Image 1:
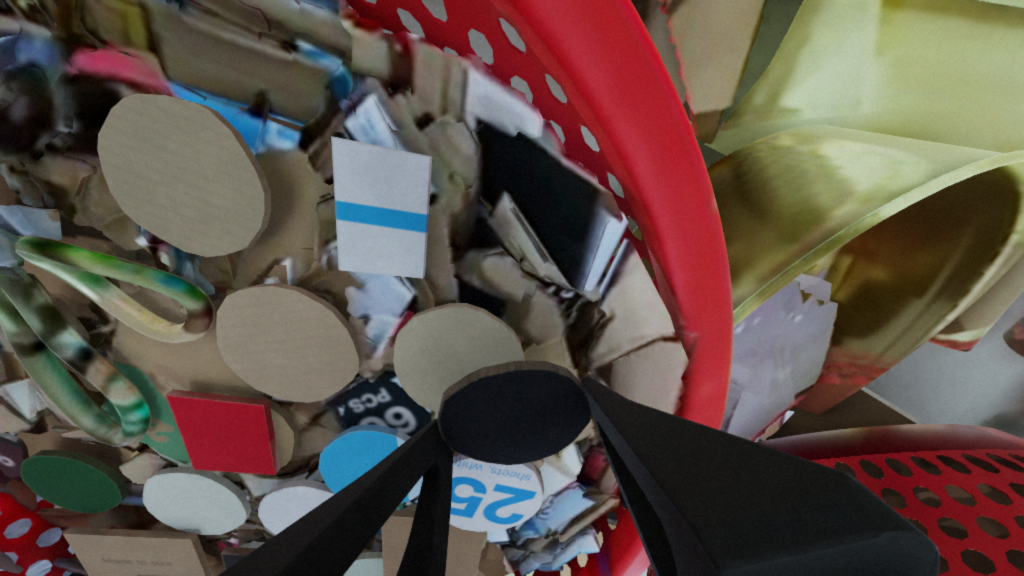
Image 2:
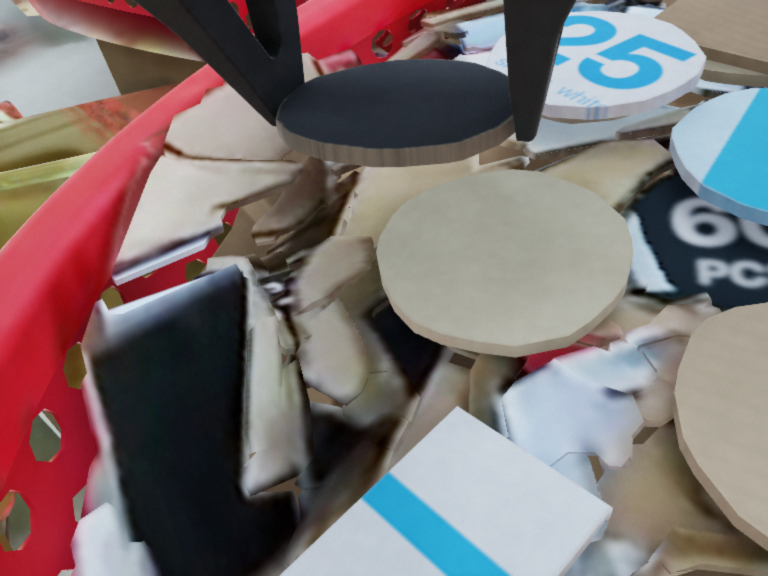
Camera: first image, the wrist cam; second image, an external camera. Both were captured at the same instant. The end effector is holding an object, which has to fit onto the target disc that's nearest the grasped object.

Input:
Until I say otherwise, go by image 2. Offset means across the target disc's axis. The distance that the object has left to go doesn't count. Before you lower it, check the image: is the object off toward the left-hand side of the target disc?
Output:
Yes
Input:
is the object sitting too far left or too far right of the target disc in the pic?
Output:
too far left
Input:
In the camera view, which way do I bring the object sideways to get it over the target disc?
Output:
To the right
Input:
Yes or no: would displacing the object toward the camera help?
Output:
Yes
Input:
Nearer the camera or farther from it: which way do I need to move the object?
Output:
Nearer the camera.
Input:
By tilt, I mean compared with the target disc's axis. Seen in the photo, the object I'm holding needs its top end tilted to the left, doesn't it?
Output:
Yes
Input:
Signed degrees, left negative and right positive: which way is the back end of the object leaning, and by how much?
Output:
+2°
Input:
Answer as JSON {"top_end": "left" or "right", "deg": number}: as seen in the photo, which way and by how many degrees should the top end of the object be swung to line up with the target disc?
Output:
{"top_end": "left", "deg": 2}
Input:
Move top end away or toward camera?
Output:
toward
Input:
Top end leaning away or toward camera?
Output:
away
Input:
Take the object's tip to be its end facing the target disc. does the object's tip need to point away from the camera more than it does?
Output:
yes
